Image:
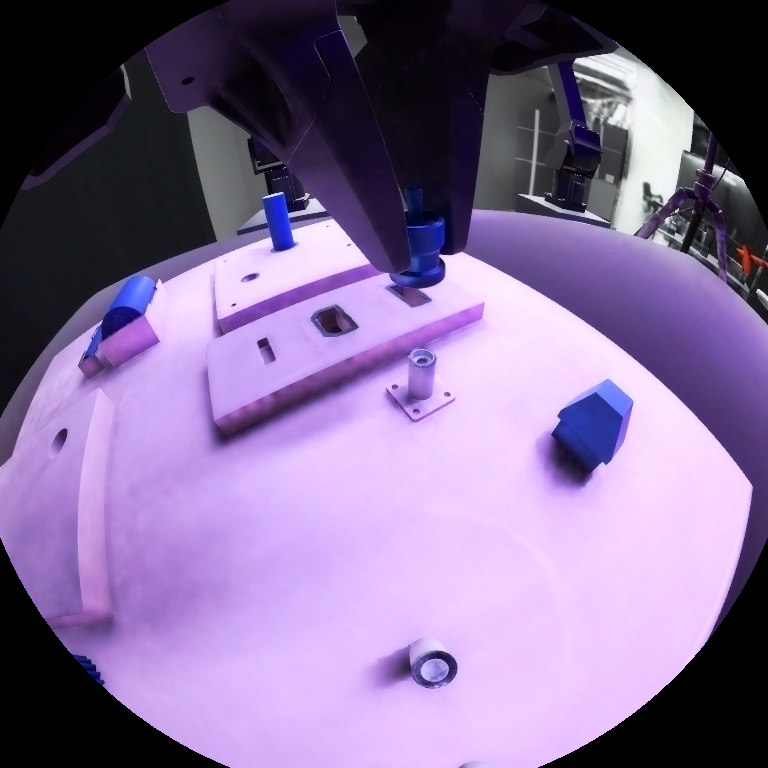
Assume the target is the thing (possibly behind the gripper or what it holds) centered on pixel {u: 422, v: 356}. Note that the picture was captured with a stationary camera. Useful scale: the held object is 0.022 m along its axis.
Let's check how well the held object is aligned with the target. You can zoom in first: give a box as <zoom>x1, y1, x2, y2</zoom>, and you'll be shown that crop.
<zoom>260, 130, 580, 450</zoom>
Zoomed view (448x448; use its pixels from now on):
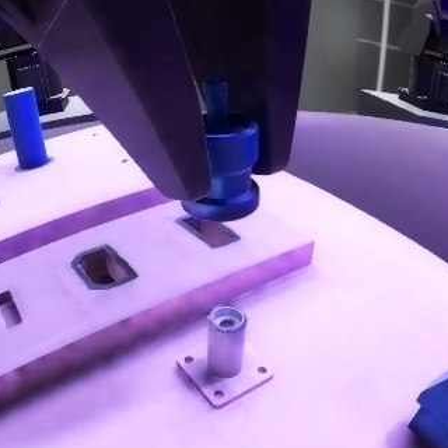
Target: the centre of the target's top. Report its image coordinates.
[227, 317]
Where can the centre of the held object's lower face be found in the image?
[220, 202]
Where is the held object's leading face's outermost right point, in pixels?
[259, 203]
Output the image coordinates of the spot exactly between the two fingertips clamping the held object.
[228, 181]
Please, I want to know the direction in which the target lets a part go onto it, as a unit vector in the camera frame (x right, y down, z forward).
[0.06, 0.68, 0.73]
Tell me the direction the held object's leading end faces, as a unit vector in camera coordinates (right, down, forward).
[0.10, 0.61, 0.79]
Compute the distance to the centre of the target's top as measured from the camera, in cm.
8.3 cm
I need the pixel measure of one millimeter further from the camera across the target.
3.2
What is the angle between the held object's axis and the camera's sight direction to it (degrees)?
59.4 degrees
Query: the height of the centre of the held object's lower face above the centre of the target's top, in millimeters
24.8 mm
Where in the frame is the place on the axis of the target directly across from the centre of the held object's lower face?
[231, 209]
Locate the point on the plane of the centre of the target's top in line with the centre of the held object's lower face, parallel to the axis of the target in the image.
[218, 308]
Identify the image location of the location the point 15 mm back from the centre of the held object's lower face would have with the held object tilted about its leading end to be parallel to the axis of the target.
[219, 120]
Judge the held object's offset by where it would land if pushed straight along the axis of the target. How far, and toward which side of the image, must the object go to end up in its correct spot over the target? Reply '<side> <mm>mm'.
right 1.9mm
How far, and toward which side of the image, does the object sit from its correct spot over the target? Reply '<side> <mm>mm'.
left 1.9mm
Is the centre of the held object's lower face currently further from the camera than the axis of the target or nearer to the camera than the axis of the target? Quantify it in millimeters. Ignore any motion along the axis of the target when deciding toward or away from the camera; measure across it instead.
further, 2.7 mm
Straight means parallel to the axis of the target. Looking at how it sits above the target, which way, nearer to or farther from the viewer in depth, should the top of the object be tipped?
Away from the viewer
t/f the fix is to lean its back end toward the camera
false
